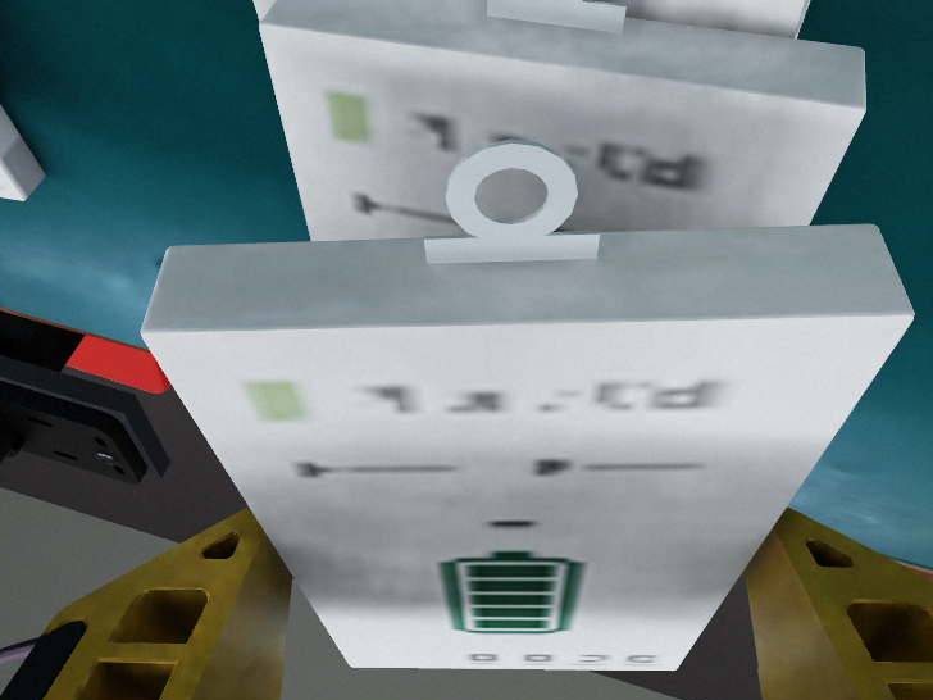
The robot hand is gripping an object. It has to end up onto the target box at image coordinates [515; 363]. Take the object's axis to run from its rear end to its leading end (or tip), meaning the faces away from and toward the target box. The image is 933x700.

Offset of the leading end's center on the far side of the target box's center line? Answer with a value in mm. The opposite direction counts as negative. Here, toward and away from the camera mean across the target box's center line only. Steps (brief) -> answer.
Leading end at (509, 498), target box at (515, 363)
Gap along the axis ≈ 27.0 mm
Pushed straight on, it lands at (541, 377)
Its miss has a component of 6.8 px to the far side
Scale that way ≈ 2.85 px/mm
Offset = 6.8 / 2.85 = 2.4 mm
Answer: 2.4

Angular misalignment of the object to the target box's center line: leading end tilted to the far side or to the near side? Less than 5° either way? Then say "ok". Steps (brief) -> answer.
Leading end at (509, 498)
10 mm back along its center line: (511, 551)
If it were straight, that would be at (496, 549)
The difference has a component of 0.8 px to the near side
At about 2.13 px/mm, that's 0.8 / 2.13 = 0.4 mm
Its rear end leans asin(0.4 / 10) = 2° that way, so its leading end points to the far side
Answer: ok

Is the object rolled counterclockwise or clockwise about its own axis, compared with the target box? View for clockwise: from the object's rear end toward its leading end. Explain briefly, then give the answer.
Across its leading end, its midline runs from (295, 499) to (732, 496)
Matched to the target box, that would run from (294, 495) to (730, 500)
So it's rolled about 2° counterclockwise
Answer: Counterclockwise

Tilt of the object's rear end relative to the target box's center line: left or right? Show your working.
Leading end at (509, 498)
10 mm back along its center line: (511, 551)
If it were straight, that would be at (496, 549)
The difference has a component of 14.6 px right
At about 5.86 px/mm, that's 14.6 / 5.86 = 2.5 mm
Its rear end leans asin(2.5 / 10) = 14° that way, so its leading end points left
Answer: Right
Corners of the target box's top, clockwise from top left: (252, 20), (873, 107), (652, 542), (365, 470)
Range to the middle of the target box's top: 15.2 cm
